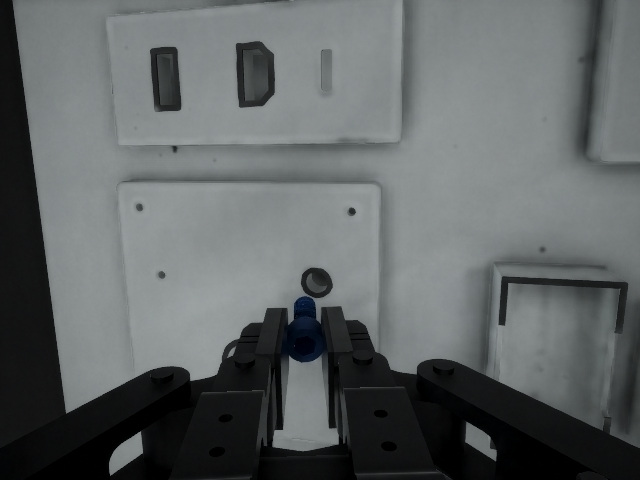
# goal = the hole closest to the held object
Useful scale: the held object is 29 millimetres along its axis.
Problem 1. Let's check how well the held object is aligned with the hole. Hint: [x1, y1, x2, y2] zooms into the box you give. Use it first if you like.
[240, 240, 340, 340]
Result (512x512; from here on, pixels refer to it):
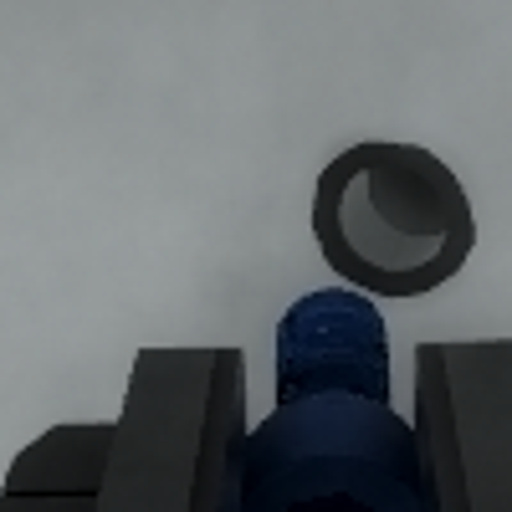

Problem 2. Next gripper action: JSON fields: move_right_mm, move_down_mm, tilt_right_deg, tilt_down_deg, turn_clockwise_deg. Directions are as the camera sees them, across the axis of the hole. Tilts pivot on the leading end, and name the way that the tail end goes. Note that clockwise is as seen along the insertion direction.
{"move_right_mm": 1.9, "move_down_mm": -5.6, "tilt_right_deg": -14, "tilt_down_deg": -8, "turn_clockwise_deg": 0}
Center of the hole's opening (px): [391, 219]
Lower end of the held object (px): [331, 334]
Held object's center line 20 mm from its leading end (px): [331, 473]
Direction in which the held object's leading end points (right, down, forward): [-0.03, -0.33, 0.94]
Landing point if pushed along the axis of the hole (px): [367, 286]
